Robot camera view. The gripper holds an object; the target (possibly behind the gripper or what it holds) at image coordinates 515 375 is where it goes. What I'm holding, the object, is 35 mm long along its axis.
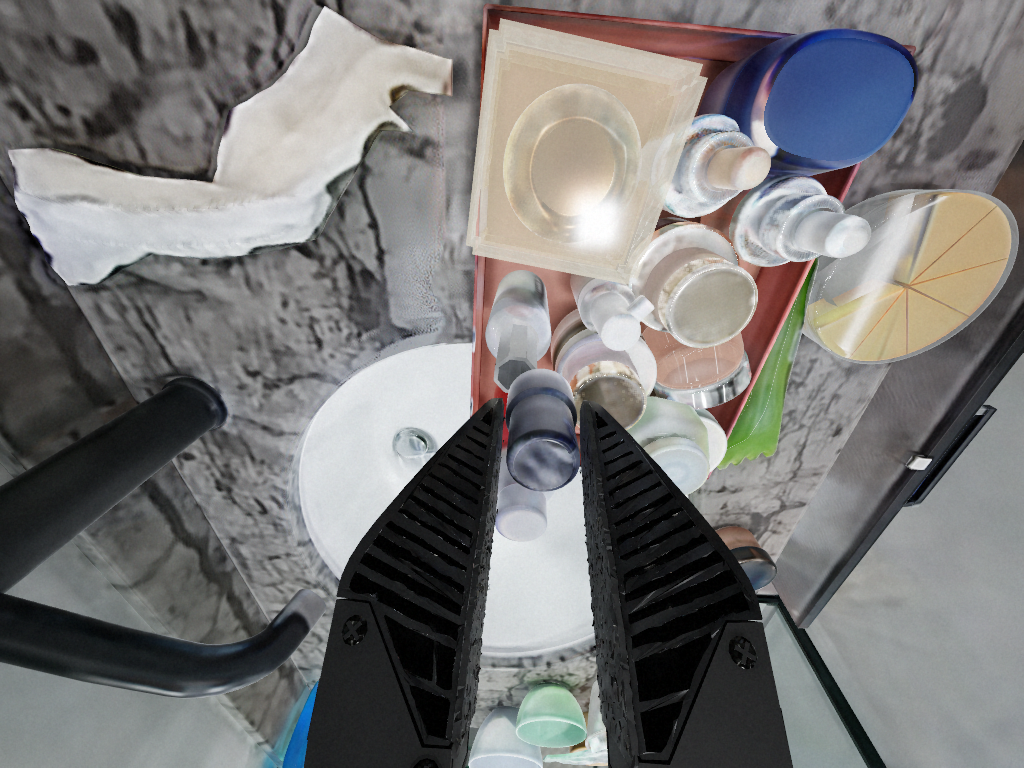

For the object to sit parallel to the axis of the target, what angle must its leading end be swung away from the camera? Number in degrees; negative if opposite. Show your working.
Leading end at (540, 398)
30 mm back along its center line: (542, 452)
If it were straight, that would be at (542, 461)
The difference has a component of 8.4 px towards the camera
At about 3.03 px/mm, that's 8.4 / 3.03 = 2.8 mm
Its tail end leans asin(2.8 / 30) = 5° that way, so its leading end points away from the camera
So: -5
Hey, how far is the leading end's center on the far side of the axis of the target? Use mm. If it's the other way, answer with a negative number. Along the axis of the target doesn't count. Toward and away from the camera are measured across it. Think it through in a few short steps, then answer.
Leading end at (540, 398), target at (515, 375)
Gap along the axis ≈ 15.3 mm
Pushed straight on, it lands at (539, 375)
Its miss has a component of 0.4 px towards the camera
Scale that way ≈ 2.43 px/mm
Offset = 0.4 / 2.43 = 0.2 mm
So: -0.2
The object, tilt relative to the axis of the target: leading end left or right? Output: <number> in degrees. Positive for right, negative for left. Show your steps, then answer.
Leading end at (540, 398)
30 mm back along its center line: (542, 452)
If it were straight, that would be at (542, 461)
The difference has a component of 0.1 px left
At about 3.97 px/mm, that's 0.1 / 3.97 = 0.0 mm
Its tail end leans asin(0.0 / 30) = 0° that way
So: 0
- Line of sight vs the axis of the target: 29°
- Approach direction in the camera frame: [0.05, -0.50, 0.86]
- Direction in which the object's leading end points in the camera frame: [0.05, -0.42, 0.91]
